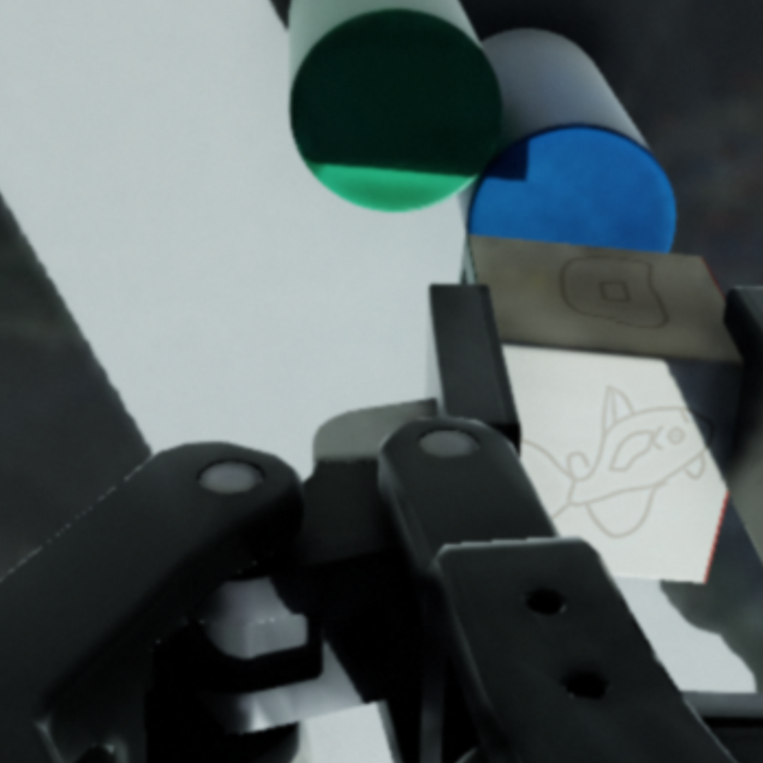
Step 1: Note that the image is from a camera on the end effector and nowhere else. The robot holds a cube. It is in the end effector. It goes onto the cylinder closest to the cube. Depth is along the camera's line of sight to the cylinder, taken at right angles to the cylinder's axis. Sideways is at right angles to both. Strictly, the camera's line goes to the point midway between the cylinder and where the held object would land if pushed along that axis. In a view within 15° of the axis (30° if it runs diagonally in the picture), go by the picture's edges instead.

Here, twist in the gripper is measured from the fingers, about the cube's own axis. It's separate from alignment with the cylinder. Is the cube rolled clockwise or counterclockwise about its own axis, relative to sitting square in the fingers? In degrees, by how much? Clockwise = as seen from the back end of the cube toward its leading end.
clockwise, 5°
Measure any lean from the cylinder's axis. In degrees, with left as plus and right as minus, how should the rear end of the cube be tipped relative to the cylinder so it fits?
-2°
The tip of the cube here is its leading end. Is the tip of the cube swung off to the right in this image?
Yes.
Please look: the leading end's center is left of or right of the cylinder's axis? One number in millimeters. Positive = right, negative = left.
-7.0
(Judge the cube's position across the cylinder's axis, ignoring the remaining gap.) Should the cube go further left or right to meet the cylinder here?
right
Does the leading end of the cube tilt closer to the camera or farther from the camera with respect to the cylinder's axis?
closer
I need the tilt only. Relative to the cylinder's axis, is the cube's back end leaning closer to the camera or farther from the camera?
farther
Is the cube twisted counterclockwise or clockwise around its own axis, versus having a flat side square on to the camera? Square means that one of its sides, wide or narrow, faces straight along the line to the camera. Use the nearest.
clockwise
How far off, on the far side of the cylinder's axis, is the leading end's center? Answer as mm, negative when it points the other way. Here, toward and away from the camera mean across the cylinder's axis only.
7.0
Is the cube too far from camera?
Yes
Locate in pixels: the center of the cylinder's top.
(571, 227)
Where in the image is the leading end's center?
(564, 346)
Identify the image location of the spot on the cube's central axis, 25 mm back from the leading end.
(595, 447)
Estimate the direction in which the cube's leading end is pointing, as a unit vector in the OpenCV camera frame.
[-0.02, -0.45, 0.89]
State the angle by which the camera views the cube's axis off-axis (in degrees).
29°
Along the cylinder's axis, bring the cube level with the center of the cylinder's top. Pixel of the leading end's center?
(542, 287)
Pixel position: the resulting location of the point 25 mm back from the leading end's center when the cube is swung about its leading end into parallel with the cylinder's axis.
(597, 436)
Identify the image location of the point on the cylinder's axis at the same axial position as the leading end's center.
(597, 281)
